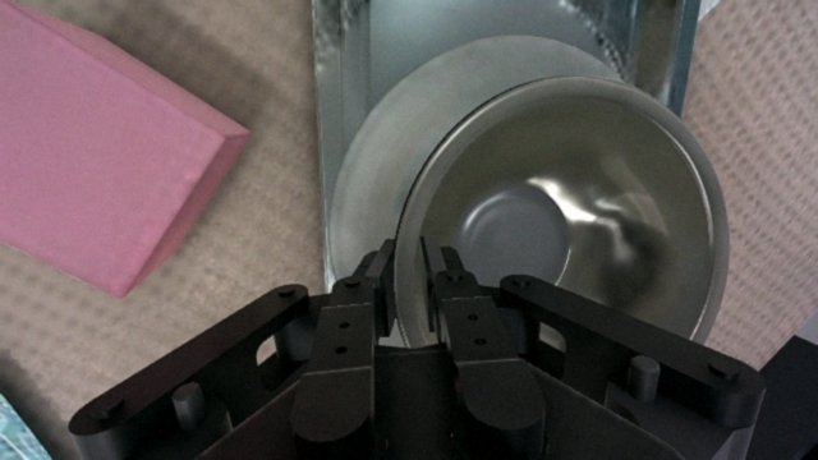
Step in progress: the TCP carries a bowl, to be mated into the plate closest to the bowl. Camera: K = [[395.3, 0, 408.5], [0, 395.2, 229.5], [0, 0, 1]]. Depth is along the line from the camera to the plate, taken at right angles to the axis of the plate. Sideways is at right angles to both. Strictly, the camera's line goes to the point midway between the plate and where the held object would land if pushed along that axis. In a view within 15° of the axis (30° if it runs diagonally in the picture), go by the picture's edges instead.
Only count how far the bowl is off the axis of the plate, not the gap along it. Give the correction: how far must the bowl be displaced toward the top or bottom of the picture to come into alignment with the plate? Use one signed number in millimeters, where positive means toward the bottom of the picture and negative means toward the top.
-8 mm
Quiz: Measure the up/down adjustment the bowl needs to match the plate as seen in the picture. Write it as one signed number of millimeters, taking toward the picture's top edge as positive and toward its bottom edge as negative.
+8 mm
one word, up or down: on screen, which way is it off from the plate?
down
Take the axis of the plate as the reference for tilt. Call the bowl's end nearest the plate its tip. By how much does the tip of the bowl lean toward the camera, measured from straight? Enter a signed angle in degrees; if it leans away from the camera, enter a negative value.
-5°
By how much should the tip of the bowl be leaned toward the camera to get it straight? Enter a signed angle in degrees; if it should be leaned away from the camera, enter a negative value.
5°
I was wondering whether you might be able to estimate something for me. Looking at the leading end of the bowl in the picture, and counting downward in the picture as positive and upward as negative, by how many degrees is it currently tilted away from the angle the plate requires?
+8°
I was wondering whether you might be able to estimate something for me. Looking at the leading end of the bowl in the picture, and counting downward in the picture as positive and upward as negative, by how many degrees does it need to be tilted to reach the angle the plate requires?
-8°
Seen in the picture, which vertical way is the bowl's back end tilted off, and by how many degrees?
Up, 8°
